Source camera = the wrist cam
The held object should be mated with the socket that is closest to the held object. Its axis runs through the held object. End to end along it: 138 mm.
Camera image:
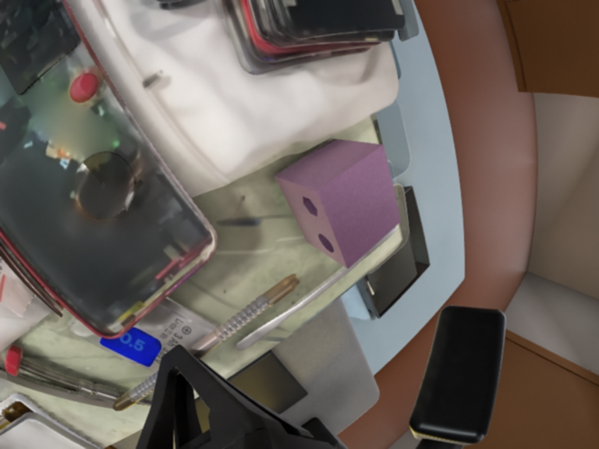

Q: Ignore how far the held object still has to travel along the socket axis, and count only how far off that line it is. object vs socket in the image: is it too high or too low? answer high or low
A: low

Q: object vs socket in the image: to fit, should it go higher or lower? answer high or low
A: high

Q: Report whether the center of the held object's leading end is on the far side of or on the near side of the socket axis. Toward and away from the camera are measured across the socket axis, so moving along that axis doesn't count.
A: far side

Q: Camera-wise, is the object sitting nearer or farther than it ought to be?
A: farther

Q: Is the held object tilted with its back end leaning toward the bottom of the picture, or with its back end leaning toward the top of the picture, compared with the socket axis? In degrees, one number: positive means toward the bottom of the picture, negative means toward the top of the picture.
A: 0

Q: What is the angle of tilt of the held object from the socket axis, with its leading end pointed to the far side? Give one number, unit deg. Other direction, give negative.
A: -4

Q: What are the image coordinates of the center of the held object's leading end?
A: (297, 277)

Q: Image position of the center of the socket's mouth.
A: (325, 243)

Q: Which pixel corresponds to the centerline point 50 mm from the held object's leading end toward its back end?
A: (221, 335)

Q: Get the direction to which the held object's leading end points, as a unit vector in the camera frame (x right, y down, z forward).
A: [0.78, -0.59, 0.22]

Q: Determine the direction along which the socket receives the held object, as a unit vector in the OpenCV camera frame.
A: [0.77, -0.57, 0.28]

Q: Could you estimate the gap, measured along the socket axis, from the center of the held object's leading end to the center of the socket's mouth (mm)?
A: 22 mm

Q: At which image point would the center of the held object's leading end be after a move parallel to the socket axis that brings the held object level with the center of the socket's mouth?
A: (329, 251)
